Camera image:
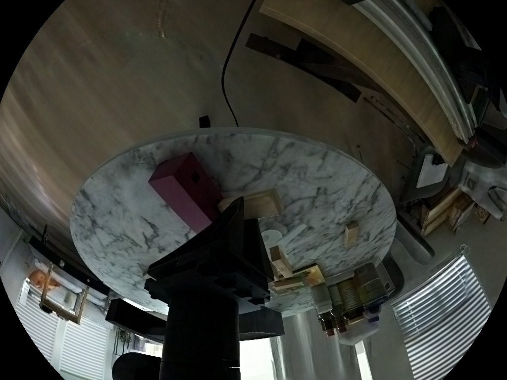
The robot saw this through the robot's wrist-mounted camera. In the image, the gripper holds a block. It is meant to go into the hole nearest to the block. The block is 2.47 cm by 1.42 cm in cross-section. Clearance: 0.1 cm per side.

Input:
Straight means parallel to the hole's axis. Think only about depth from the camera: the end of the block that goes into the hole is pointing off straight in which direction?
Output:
Away from the camera
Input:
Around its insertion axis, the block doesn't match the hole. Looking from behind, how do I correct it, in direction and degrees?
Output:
Counter-clockwise by 15°
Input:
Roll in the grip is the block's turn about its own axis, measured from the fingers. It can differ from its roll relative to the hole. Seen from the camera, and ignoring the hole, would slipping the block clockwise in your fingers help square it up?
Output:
No
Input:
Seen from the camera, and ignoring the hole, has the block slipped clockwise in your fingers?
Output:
Yes
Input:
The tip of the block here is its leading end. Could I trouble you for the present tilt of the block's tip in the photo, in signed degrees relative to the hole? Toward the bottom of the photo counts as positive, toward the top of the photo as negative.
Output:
+4°
